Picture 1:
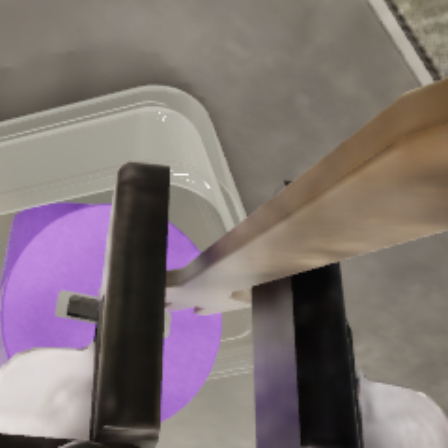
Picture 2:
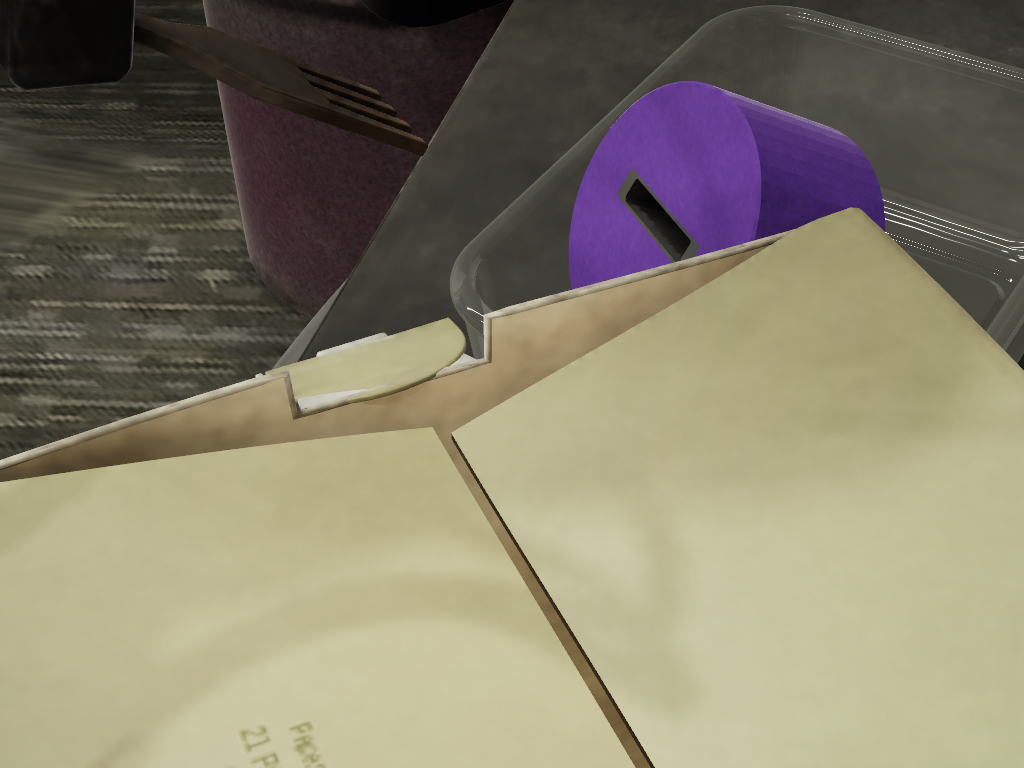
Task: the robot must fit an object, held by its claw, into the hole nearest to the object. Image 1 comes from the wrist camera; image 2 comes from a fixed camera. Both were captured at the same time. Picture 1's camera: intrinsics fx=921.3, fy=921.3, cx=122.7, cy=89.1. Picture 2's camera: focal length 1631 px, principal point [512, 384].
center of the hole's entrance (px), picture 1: [113, 313]
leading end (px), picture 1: [152, 301]
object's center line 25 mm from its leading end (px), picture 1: [169, 294]
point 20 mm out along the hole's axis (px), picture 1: [126, 305]
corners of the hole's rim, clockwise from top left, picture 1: [69, 293], [161, 312], [157, 333], [65, 315]
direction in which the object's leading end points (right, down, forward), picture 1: [-0.10, 0.28, 0.96]
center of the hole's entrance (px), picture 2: [656, 219]
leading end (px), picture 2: [399, 123]
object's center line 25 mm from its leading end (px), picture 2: [303, 88]
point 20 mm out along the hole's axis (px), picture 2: [593, 202]
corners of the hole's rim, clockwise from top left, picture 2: [636, 177], [691, 241], [677, 263], [623, 199]
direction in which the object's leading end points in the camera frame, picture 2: [0.72, 0.17, 0.67]
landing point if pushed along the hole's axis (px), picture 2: [680, 204]
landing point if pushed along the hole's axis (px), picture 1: [95, 335]

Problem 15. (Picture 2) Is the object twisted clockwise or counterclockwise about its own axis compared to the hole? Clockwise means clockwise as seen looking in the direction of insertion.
counterclockwise

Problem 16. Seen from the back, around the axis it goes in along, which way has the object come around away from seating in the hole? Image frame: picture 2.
Counterclockwise

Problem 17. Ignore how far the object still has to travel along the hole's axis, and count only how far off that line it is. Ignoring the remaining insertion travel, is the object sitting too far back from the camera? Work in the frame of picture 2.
No.

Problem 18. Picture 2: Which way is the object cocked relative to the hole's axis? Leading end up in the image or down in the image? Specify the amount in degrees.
down, 3°

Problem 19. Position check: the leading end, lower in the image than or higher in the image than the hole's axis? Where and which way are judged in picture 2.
higher

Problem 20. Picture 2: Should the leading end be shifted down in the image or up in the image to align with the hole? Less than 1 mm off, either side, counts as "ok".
down

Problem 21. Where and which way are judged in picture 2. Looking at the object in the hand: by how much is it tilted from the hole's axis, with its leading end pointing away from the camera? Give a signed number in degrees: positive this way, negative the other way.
6

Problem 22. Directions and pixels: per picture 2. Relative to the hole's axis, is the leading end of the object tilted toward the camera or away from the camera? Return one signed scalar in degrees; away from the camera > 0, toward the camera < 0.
6

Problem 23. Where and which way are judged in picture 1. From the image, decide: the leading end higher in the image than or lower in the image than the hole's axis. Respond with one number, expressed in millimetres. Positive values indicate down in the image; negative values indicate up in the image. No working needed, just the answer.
6.5

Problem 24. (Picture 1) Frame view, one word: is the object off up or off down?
down
